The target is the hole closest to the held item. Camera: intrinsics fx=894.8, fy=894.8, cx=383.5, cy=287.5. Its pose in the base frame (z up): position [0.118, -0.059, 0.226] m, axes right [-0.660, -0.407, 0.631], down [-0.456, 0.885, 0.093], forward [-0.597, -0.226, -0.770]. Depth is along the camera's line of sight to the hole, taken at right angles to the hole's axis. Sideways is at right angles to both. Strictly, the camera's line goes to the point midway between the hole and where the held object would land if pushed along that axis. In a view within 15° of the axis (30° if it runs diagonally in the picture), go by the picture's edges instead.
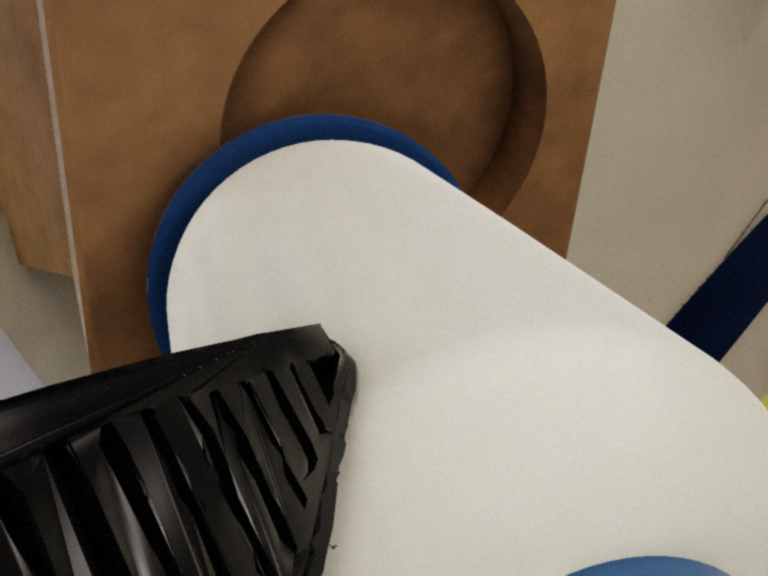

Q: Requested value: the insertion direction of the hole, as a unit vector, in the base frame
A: [0.00, -0.47, -0.88]

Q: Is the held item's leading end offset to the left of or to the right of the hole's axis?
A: Left

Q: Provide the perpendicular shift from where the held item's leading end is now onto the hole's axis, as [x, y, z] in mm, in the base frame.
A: [1.0, -23.6, 12.7]

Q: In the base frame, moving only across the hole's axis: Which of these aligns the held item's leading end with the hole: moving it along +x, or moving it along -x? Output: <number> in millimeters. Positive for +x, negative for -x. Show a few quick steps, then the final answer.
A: Move right ≈ 25.9 mm, along [-0.22, -0.86, 0.46]
Move to the far side ≈ -6.8 mm, along [-0.98, 0.19, -0.10]
x: 25.9 × -0.22 + -6.8 × -0.98 = 1.0 mm
So: 1.0

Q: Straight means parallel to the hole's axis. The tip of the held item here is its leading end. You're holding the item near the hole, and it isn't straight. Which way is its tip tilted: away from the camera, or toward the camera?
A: away

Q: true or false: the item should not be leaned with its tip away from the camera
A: true

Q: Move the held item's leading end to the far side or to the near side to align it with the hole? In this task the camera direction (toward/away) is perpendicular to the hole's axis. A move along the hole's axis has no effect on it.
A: Near side

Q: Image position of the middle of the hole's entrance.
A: (393, 134)

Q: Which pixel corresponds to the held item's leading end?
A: (319, 281)

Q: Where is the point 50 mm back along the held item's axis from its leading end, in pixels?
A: (399, 411)

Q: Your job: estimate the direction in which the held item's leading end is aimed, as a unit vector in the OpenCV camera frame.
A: [-0.26, -0.32, 0.91]

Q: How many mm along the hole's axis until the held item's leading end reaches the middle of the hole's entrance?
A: 11.8 mm

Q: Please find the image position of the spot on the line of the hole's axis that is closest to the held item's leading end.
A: (419, 160)

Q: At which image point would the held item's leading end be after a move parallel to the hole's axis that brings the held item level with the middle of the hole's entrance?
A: (300, 249)
